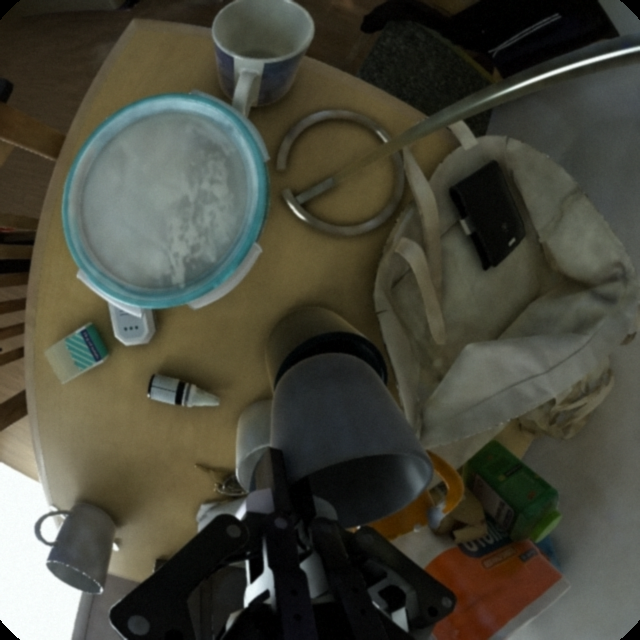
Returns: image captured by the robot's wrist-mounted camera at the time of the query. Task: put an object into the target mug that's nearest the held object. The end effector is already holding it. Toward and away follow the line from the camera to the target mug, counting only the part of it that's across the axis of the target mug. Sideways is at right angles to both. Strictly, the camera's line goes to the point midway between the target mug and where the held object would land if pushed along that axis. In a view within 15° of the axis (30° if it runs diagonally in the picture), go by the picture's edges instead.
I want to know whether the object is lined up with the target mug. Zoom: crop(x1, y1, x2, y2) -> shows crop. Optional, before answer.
crop(160, 230, 490, 560)
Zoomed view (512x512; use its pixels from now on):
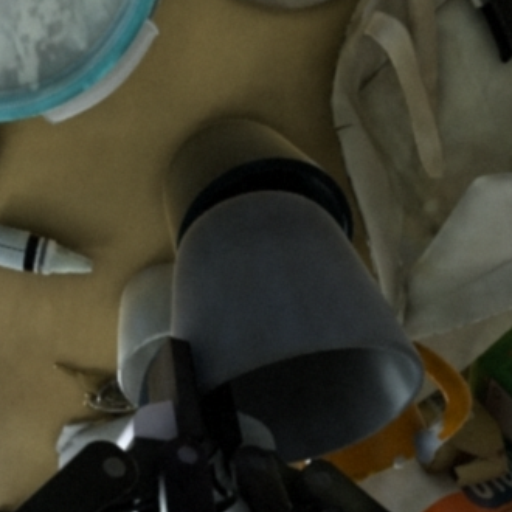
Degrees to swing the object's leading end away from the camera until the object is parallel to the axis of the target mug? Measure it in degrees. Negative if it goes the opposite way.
11
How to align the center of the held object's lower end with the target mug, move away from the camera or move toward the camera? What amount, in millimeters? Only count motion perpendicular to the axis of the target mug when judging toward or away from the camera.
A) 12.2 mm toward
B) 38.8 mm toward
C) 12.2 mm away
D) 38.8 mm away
C
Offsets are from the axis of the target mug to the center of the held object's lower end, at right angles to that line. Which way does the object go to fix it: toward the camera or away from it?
Away from the camera, 12.2 mm.
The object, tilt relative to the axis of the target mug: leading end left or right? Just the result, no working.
Right
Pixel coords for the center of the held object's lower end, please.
(258, 256)
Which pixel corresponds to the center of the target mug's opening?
(270, 248)
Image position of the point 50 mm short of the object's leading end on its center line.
(283, 342)
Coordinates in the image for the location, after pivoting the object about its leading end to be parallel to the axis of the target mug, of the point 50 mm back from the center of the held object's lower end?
(293, 319)
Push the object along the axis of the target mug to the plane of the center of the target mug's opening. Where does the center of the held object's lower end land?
(248, 237)
